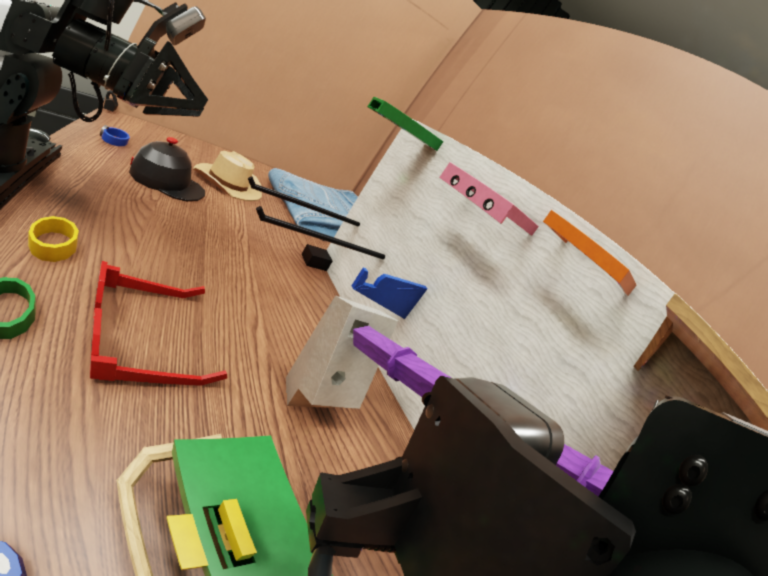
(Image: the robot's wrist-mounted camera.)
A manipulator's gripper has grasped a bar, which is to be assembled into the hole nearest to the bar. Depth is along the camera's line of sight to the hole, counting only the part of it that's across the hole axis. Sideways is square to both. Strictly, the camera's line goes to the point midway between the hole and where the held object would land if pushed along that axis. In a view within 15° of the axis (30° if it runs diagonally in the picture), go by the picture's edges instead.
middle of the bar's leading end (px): (361,335)
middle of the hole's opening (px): (358,330)
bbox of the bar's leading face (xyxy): [353, 325, 368, 345]
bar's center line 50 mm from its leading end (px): (397,361)
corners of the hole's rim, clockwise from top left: (355,319), (369,323), (362,340), (347,336)
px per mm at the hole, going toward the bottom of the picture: 1.2
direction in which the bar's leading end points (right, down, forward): [-0.55, -0.24, 0.80]
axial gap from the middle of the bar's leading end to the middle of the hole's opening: 8.9 mm
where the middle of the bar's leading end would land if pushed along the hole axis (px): (355,331)
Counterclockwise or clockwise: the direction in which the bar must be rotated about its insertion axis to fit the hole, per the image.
clockwise
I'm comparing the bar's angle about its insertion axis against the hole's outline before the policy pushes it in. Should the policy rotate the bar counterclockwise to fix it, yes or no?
No.
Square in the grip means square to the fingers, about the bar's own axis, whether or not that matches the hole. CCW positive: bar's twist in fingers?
+22°
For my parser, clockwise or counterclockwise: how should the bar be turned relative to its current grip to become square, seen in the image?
clockwise
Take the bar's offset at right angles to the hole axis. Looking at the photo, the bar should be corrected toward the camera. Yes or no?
No
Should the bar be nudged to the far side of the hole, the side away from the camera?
Yes
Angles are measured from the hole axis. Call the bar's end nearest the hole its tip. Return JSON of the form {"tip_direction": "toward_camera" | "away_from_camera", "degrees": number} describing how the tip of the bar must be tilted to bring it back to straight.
{"tip_direction": "toward_camera", "degrees": 4}
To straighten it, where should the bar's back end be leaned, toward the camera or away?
It should be leaned away from the camera.
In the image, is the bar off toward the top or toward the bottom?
Bottom
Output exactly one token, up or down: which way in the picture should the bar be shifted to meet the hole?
up
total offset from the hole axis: 3.5 mm
